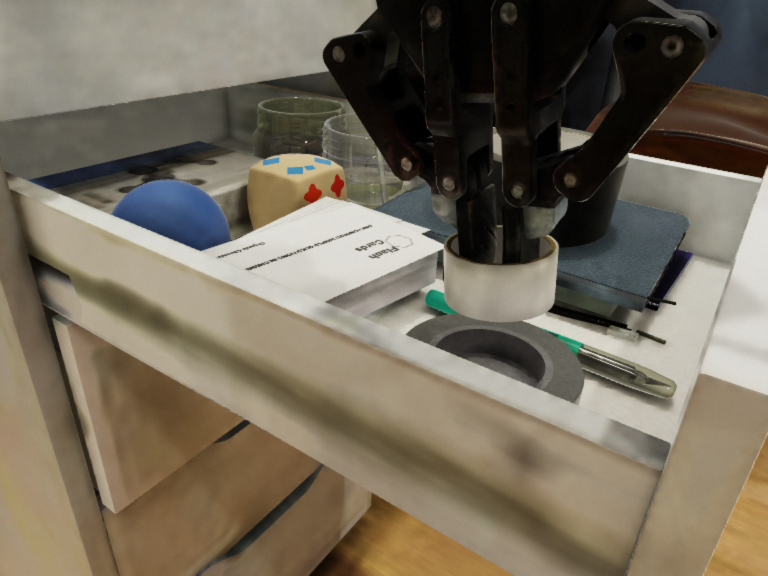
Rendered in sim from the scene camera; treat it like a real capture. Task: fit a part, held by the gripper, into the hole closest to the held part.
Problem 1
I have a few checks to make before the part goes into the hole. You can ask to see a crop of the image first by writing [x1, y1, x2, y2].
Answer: [340, 180, 610, 450]
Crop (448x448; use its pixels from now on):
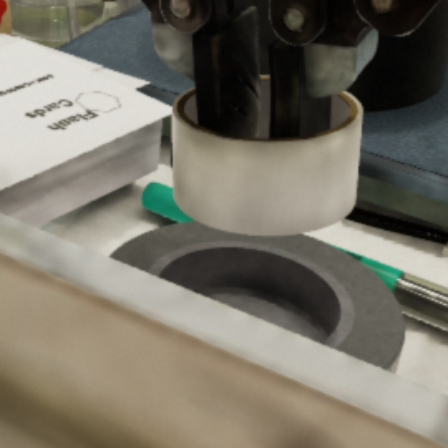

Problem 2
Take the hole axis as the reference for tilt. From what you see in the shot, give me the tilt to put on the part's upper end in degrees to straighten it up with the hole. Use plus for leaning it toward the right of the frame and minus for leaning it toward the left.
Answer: 6°

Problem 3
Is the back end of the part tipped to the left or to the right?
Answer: left

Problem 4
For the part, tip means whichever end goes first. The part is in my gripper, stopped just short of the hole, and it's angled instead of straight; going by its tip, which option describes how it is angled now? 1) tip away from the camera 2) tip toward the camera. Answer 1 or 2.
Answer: 2
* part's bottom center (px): (262, 192)
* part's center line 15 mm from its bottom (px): (264, 137)
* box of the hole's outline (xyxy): [155, 247, 340, 354]
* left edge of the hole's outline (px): (156, 281)
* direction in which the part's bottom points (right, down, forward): [0.05, 0.90, 0.43]
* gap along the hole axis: 31.1 mm
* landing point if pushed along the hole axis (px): (247, 295)
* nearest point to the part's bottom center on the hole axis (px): (262, 193)
